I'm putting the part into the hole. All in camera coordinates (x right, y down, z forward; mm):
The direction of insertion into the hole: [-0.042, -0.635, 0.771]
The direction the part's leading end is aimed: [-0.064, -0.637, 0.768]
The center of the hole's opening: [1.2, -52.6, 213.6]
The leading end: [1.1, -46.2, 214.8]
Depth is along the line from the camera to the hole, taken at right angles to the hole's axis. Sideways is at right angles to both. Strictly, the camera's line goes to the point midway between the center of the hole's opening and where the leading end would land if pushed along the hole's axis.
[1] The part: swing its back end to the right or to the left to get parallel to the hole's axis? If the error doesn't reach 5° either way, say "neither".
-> neither
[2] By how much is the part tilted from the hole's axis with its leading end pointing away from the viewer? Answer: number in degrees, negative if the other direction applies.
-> 0
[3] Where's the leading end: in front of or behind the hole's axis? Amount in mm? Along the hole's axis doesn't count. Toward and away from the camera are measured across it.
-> Behind, 6 mm
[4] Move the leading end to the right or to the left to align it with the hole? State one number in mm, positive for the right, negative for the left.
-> 1
